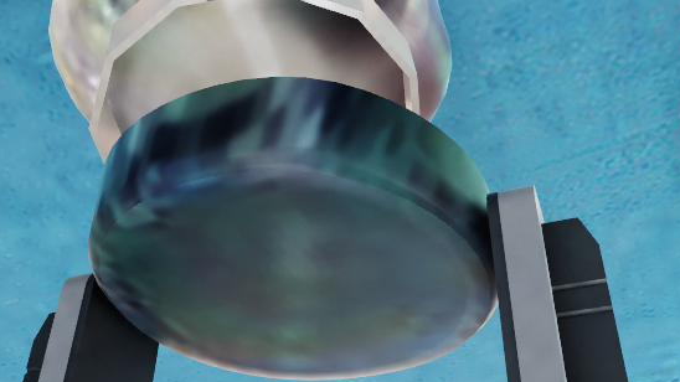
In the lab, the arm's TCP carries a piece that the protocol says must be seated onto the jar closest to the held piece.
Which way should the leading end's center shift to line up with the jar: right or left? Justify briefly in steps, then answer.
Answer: Leading end at (299, 221), jar at (258, 137)
Gap along the axis ≈ 19.6 mm
Pushed straight on, it lands at (294, 149)
Its miss has a component of 35.2 px right
Scale that way ≈ 5.36 px/mm
Offset = 35.2 / 5.36 = 6.6 mm
So: left

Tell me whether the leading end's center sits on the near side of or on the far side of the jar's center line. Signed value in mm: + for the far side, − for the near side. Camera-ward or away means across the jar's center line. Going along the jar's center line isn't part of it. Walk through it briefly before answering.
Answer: Leading end at (299, 221), jar at (258, 137)
Gap along the axis ≈ 19.6 mm
Pushed straight on, it lands at (294, 149)
Its miss has a component of 13.3 px to the far side
Scale that way ≈ 4.24 px/mm
Offset = 13.3 / 4.24 = 3.1 mm
So: 3.1

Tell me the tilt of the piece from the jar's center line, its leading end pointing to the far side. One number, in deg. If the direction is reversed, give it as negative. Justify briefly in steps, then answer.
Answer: Leading end at (299, 221)
10 mm back along its center line: (297, 271)
If it were straight, that would be at (302, 264)
The difference has a component of 7.8 px to the far side
At about 4.21 px/mm, that's 7.8 / 4.21 = 1.9 mm
Its rear end leans asin(1.9 / 10) = 11° that way, so its leading end points to the near side
So: -11

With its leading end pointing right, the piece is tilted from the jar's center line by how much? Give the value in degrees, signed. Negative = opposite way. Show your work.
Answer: Leading end at (299, 221)
10 mm back along its center line: (297, 271)
If it were straight, that would be at (302, 264)
The difference has a component of 5.5 px left
At about 6.17 px/mm, that's 5.5 / 6.17 = 0.9 mm
Its rear end leans asin(0.9 / 10) = 5° that way, so its leading end points right
So: 5
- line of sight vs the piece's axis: 54°
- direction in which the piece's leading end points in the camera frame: [0.04, -0.81, 0.58]
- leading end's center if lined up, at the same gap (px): (260, 209)
